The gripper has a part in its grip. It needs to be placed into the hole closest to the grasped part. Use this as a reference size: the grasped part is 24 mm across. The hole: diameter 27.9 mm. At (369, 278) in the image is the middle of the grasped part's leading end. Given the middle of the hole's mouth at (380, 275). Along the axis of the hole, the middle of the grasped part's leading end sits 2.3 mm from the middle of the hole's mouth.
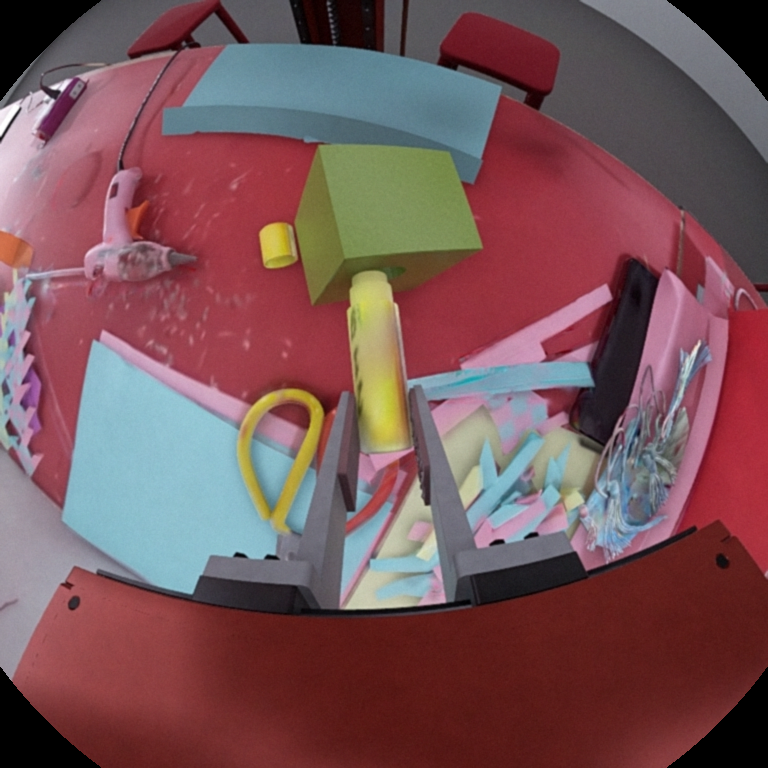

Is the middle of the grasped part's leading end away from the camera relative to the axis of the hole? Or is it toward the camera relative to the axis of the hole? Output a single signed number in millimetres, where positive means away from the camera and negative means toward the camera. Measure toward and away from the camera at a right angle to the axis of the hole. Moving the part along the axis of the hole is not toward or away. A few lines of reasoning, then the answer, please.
Leading end at (369, 278), hole at (380, 275)
Gap along the axis ≈ 2.3 mm
Pushed straight in, it lands at (368, 274)
Its miss has a component of 4.2 px toward the camera
Scale that way ≈ 0.48 px/mm
Offset = 4.2 / 0.48 = 8.8 mm
So: -8.8
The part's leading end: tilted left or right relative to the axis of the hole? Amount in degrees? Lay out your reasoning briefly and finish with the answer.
Leading end at (369, 278)
50 mm back along its center line: (380, 379)
If it were straight, that would be at (393, 377)
The difference has a component of 12.5 px left
At about 2.14 px/mm, that's 12.5 / 2.14 = 5.8 mm
Its back end leans asin(5.8 / 50) = 7° that way, so its leading end points right
So: 7° right
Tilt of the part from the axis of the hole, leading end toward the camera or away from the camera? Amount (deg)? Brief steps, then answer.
If it were straight, the part would be seen about 76° from end-on
It's seen about 64° from end-on
Its back end leans 76 - 64 = 12° toward the camera, so its leading end points away from the camera
So: 12° away
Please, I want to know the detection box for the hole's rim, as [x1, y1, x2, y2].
[353, 266, 406, 284]
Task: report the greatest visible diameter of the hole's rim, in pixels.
55
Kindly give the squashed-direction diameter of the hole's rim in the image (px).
13
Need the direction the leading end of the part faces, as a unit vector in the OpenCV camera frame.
[-0.11, -0.99, 0.13]
